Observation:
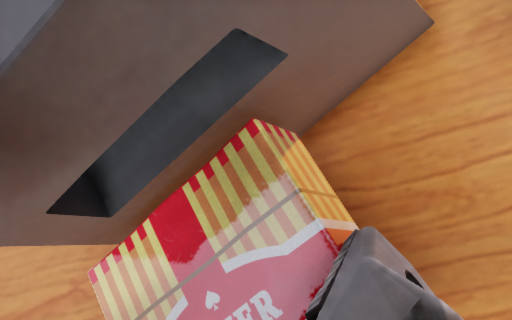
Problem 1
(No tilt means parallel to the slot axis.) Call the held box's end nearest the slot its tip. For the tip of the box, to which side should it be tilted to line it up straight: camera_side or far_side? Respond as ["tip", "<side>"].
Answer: ["tip", "camera_side"]
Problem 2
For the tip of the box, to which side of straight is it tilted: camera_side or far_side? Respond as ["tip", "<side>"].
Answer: ["tip", "far_side"]
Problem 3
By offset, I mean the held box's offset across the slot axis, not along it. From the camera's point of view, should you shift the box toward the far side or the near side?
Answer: The near side
